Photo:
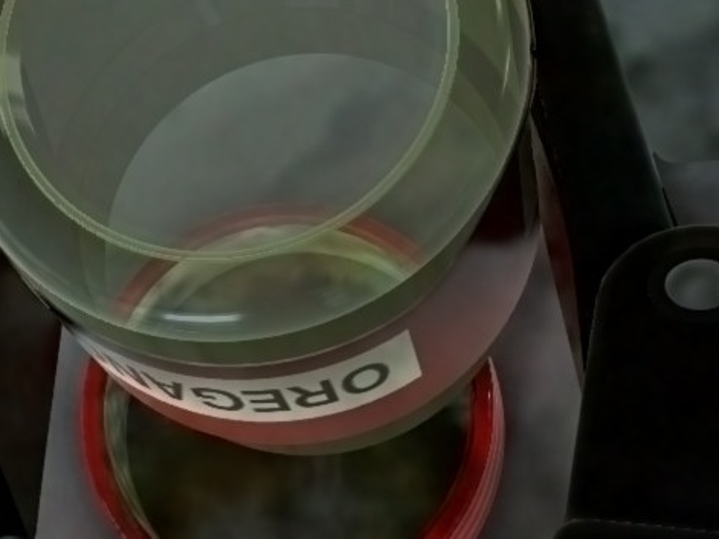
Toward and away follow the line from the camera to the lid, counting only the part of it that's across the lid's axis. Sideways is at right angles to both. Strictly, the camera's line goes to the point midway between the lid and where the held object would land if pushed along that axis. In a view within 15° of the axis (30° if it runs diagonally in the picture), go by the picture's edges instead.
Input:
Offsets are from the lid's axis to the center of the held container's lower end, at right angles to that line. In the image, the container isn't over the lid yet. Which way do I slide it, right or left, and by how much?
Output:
Left, 10.2 mm

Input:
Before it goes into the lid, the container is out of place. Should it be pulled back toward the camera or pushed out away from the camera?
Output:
Pulled back
